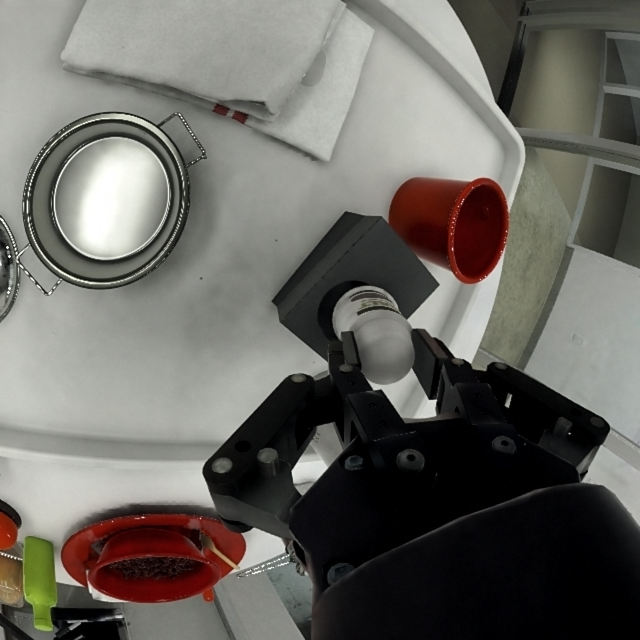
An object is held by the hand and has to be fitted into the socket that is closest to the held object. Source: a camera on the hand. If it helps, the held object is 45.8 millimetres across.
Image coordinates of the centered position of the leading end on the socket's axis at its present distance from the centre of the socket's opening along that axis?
[353, 317]
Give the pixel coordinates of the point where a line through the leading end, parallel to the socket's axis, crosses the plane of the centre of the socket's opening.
[363, 316]
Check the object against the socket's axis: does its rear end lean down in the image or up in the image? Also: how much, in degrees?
Up, 1°
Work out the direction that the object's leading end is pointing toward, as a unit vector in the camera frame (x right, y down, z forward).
[-0.02, -0.31, 0.95]
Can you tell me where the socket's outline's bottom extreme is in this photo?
[350, 346]
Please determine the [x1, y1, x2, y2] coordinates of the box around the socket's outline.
[317, 280, 384, 346]
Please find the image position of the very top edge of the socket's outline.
[352, 280]
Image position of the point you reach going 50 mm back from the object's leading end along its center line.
[380, 346]
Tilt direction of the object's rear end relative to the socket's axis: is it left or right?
Left
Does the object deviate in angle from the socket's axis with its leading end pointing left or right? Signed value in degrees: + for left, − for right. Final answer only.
-9
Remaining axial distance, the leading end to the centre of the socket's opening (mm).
6 mm
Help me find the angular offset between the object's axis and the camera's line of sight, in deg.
20°
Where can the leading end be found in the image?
[366, 318]
